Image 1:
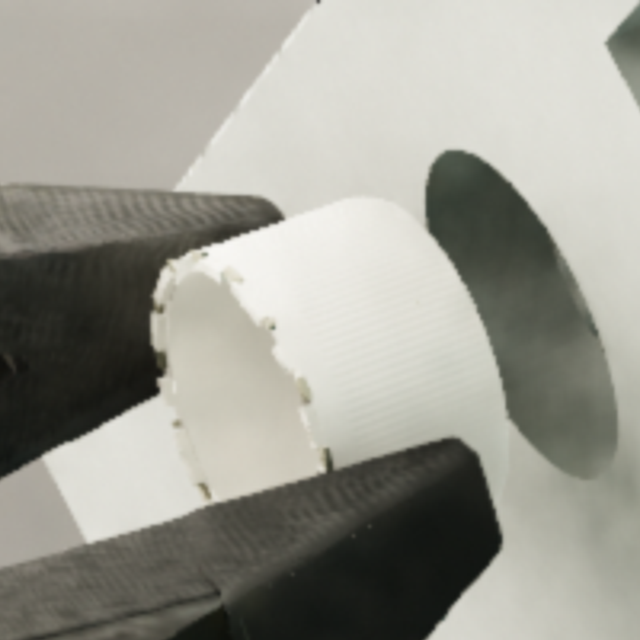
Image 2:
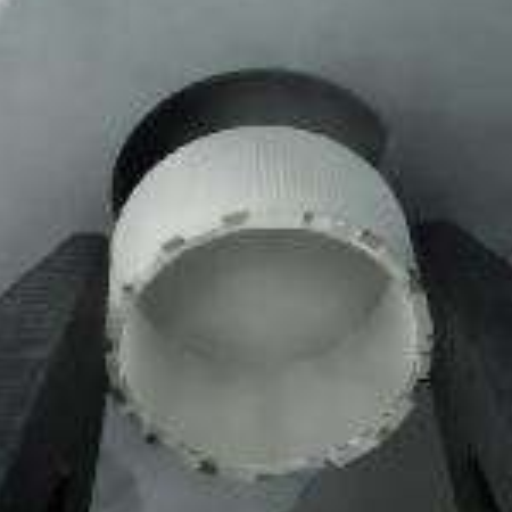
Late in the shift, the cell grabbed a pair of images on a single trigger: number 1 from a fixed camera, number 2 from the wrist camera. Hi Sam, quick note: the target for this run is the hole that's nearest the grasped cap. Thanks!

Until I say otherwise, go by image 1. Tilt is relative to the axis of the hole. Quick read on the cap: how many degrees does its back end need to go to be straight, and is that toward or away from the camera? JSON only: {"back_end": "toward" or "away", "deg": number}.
{"back_end": "away", "deg": 4}
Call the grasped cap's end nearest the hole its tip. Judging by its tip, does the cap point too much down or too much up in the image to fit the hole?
down
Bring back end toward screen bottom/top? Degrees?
Toward screen bottom, 5°
